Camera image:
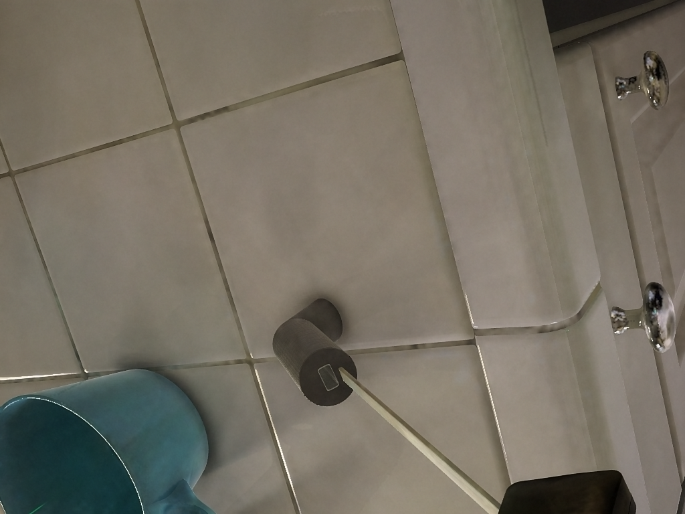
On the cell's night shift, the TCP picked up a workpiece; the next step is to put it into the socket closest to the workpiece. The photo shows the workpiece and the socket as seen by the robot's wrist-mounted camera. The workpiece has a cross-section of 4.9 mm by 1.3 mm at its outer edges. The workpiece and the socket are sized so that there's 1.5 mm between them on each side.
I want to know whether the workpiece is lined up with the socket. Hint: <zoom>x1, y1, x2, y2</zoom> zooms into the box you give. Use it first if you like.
<zoom>280, 310, 380, 410</zoom>
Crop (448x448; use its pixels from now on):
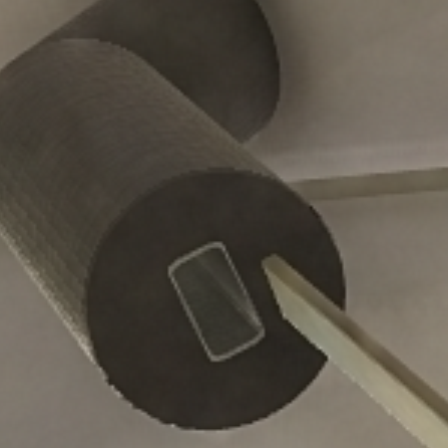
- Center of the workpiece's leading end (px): (280, 286)
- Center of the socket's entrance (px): (216, 301)
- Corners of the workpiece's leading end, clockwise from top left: (260, 260), (276, 252), (300, 311), (284, 319)
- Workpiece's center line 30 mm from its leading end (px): (413, 403)
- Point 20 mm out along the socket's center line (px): (277, 368)
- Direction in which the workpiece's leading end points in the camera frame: [-0.29, -0.12, 0.95]
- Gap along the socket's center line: 7.2 mm
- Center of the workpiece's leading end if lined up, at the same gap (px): (237, 324)
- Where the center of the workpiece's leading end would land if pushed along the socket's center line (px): (258, 264)

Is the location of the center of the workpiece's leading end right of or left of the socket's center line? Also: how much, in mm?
Right, 3.2 mm

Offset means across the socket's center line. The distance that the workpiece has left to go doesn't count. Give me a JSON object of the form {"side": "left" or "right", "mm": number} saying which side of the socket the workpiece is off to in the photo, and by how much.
{"side": "right", "mm": 3.2}

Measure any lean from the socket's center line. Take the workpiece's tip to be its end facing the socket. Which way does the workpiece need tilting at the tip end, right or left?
Right

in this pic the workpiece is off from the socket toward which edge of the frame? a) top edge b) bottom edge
a

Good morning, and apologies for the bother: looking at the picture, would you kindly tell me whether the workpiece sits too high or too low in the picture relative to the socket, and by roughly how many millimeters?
Too high, by 2.7 mm

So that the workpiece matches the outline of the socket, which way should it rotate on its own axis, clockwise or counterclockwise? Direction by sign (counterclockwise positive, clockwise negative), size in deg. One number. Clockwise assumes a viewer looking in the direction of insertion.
3

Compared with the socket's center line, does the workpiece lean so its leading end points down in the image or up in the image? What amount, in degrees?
Up, 2 deg

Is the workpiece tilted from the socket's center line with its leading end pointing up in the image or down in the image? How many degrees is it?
Up, 2 deg
